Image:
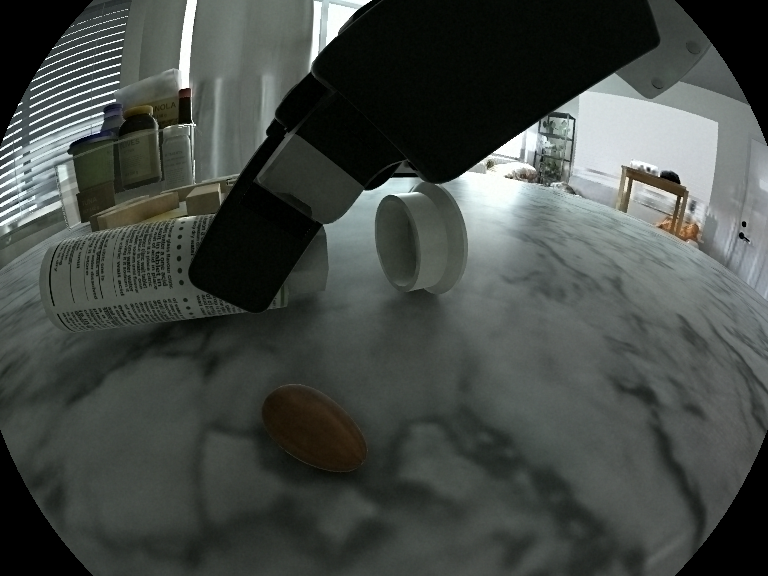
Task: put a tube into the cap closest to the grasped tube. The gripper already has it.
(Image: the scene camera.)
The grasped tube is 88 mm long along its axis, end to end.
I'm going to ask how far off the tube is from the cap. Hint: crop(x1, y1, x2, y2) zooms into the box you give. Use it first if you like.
crop(0, 60, 470, 530)
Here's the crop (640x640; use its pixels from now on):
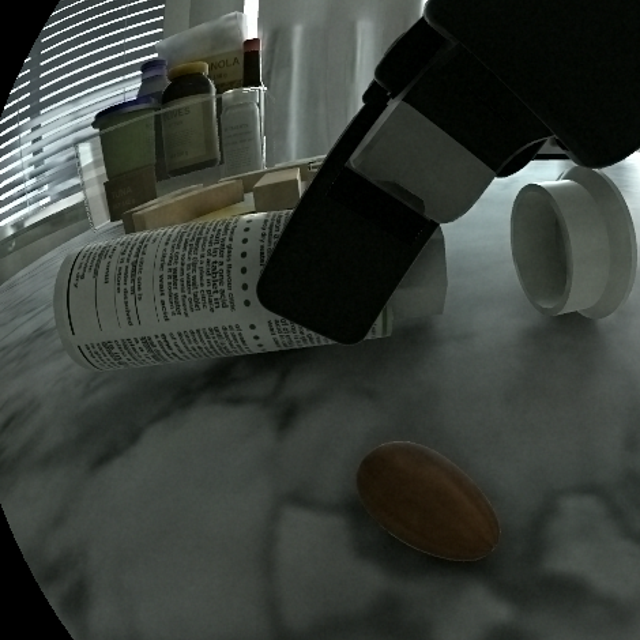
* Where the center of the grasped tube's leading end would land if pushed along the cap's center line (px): (515, 249)
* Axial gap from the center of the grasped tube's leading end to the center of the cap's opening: 20 mm
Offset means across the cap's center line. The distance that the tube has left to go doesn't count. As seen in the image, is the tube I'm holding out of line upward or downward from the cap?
upward
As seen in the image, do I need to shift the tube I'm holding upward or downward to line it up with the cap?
downward
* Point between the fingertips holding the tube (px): (306, 286)
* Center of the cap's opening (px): (537, 250)
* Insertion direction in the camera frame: [0.90, -0.21, 0.37]
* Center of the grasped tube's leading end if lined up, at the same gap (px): (445, 266)
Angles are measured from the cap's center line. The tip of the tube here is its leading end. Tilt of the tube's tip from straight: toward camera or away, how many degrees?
Away, 3°
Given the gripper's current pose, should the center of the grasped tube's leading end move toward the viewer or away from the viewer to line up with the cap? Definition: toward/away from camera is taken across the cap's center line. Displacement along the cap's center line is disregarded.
Toward
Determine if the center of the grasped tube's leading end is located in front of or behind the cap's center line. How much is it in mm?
Behind, 11 mm
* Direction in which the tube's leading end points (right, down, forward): [0.90, -0.11, 0.43]
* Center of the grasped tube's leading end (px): (434, 263)
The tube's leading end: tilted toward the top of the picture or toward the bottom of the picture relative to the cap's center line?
Down
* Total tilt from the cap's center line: 7 deg
